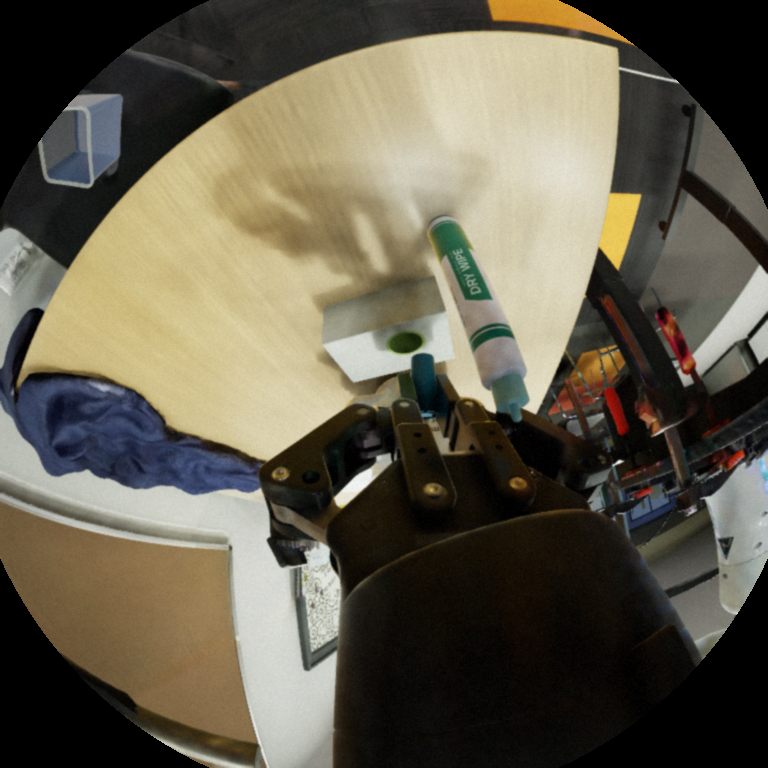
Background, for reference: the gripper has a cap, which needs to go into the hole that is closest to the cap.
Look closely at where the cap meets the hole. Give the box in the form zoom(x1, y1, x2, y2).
zoom(350, 300, 470, 420)
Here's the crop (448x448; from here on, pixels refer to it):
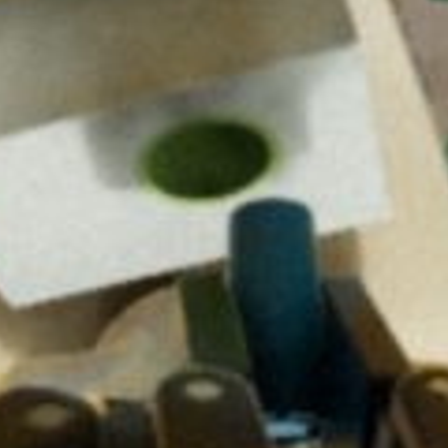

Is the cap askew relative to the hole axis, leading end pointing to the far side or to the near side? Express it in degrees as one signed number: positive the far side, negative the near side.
-7

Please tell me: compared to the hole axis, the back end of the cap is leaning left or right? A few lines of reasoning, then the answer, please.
Leading end at x=271, y=216
30 mm back along its center line: x=276, y=396
If it were straight, that would be at x=303, y=384
The difference has a component of 28.3 px left
At about 6.74 px/mm, that's 28.3 / 6.74 = 4.2 mm
Its back end leans asin(4.2 / 30) = 8° that way, so its leading end points right
Final answer: left

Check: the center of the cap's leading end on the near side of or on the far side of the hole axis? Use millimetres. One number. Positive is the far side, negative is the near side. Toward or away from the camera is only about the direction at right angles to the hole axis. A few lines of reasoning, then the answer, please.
Leading end at x=271, y=216, hole at x=208, y=163
Gap along the axis ≈ 11.1 mm
Pushed straight in, it lands at x=259, y=161
Its miss has a component of 7.5 px to the far side
Scale that way ≈ 3.62 px/mm
Offset = 7.5 / 3.62 = 2.1 mm
Final answer: 2.1

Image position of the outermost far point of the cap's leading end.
x=274, y=234

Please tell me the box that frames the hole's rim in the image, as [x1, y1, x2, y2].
[145, 122, 271, 199]

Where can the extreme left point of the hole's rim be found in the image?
x=146, y=174

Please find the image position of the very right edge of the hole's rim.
x=271, y=151

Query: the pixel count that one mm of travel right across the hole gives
6.1

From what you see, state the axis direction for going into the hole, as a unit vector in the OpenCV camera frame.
[-0.09, -0.87, 0.49]

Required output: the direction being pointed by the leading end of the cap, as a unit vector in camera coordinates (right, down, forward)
[0.02, -0.93, 0.36]
